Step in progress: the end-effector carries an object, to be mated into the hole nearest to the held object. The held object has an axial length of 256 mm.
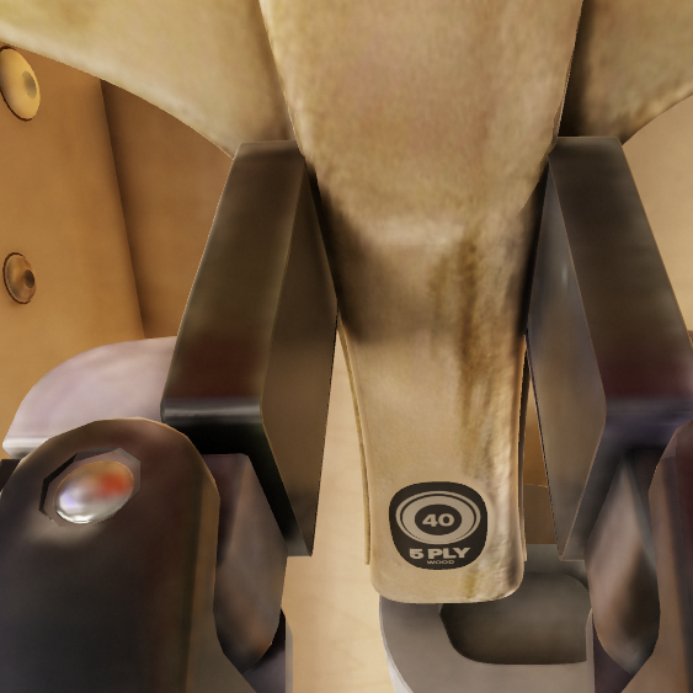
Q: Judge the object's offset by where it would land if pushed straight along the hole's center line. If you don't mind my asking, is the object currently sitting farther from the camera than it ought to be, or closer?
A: farther
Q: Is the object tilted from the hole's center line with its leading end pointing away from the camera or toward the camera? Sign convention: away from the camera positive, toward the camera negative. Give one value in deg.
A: -1
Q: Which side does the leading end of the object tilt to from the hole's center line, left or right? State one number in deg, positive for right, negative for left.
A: 0
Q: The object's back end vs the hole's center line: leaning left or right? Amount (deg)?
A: 0°
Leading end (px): [445, 553]
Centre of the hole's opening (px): [525, 600]
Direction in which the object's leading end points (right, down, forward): [0.02, 0.60, 0.80]
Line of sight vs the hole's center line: 27°
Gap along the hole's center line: 9 mm
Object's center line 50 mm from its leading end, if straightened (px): [445, 385]
